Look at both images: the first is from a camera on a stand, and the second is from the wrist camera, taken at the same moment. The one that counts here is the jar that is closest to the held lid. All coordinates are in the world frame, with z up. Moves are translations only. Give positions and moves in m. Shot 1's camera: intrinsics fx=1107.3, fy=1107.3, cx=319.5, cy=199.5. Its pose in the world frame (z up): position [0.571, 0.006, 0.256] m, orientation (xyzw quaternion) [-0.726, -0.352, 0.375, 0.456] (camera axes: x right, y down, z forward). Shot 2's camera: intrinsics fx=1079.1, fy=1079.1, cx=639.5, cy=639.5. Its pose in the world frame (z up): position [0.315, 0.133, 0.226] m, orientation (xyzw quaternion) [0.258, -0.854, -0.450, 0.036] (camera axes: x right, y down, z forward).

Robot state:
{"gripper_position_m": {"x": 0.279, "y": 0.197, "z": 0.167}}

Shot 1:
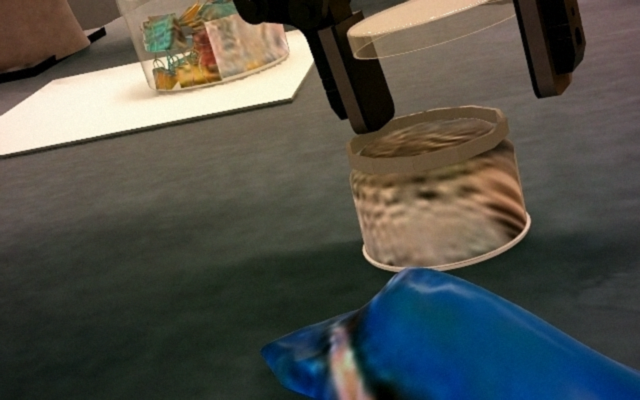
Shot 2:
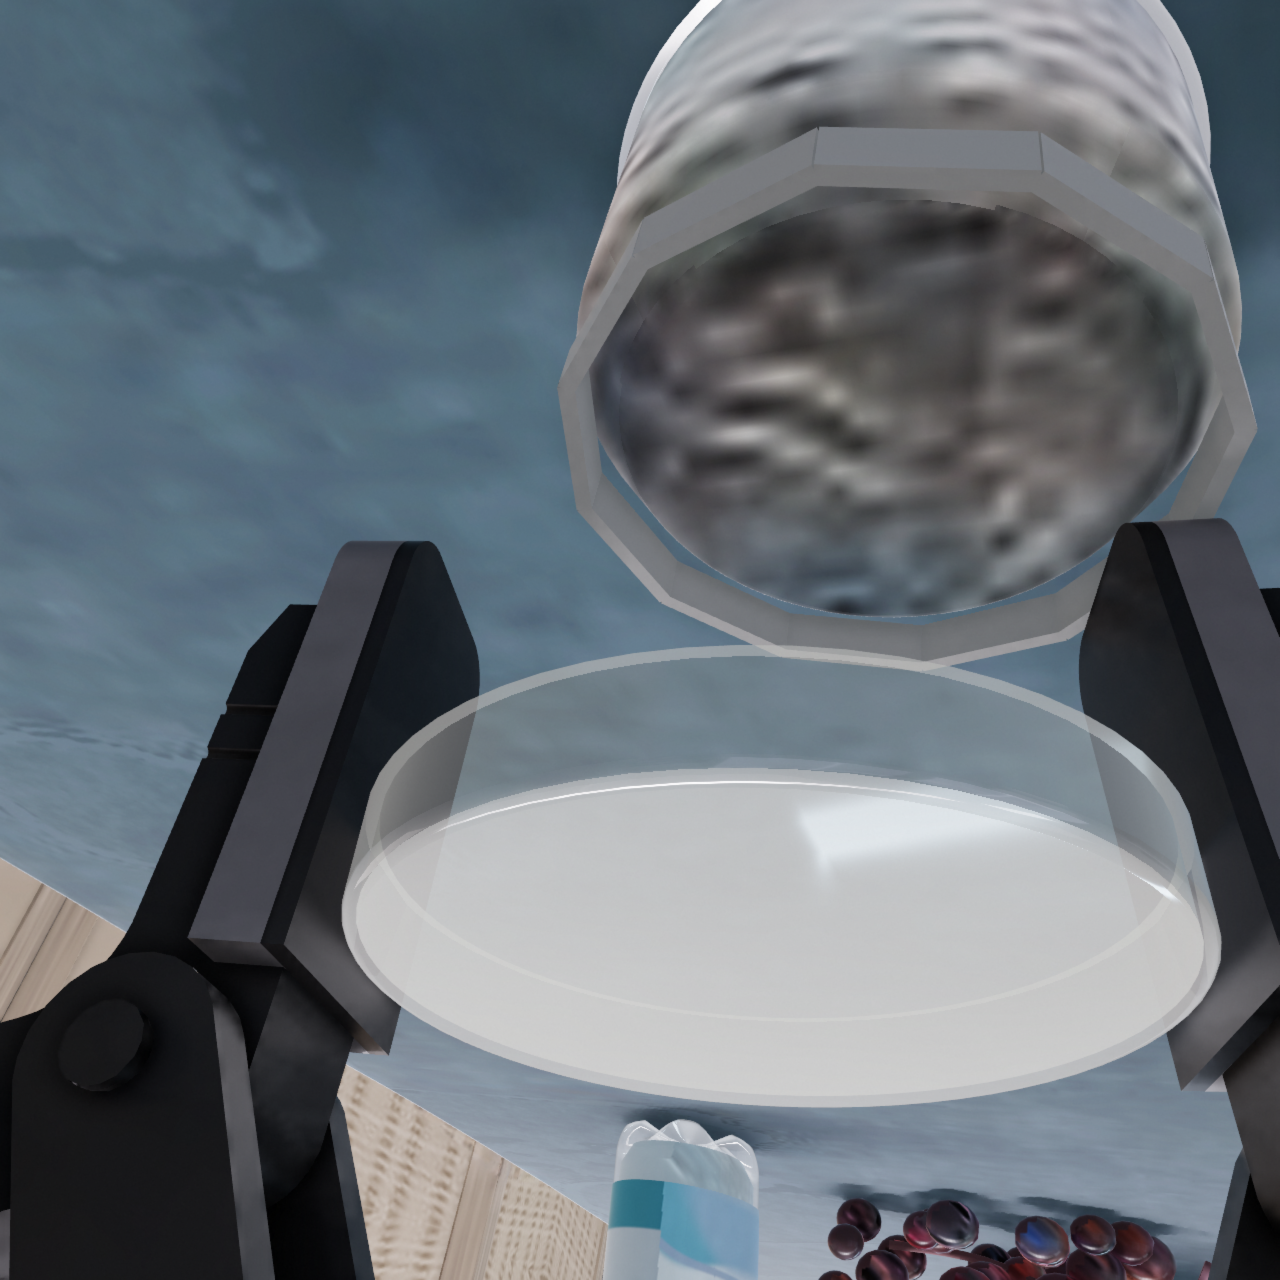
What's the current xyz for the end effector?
{"x": 0.279, "y": 0.197, "z": 0.167}
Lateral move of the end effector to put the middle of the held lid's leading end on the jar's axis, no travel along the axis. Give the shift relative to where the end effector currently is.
{"x": 0.003, "y": -0.016, "z": 0.000}
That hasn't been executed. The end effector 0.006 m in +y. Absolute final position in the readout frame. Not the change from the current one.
{"x": 0.279, "y": 0.203, "z": 0.167}
